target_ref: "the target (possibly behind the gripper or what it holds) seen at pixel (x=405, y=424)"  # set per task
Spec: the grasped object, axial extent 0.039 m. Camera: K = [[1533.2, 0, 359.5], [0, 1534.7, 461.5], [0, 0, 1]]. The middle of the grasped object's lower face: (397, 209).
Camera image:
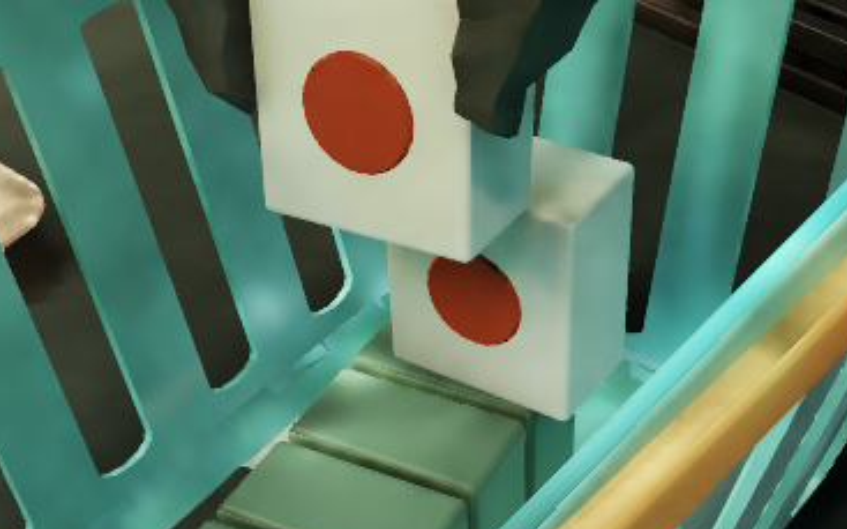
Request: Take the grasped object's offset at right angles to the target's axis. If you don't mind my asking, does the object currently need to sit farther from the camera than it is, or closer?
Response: closer
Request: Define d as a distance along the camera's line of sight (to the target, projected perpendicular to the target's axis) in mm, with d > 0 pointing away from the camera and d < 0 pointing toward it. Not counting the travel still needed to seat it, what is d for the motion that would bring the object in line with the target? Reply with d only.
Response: -1.9
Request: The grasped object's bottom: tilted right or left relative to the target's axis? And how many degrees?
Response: left, 2°
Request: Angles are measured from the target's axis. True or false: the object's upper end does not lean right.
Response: false
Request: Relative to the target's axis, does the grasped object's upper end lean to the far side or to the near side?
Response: far side
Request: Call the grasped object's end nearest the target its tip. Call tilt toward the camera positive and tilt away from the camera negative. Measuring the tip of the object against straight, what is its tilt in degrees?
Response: +4°
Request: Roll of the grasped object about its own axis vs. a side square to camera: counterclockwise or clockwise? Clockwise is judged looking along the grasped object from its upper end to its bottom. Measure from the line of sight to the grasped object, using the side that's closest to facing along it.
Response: clockwise
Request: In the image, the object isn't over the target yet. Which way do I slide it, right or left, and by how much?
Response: Left, 0.8 mm
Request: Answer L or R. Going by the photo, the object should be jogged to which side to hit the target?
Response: L
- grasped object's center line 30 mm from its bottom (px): (393, 15)
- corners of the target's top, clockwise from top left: (343, 363), (528, 419), (474, 492), (283, 429)
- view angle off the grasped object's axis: 62°
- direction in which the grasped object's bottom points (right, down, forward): [0.03, 0.79, 0.61]
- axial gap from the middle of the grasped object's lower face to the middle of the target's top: 40.8 mm
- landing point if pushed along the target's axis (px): (409, 417)
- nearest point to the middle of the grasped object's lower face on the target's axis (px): (392, 216)
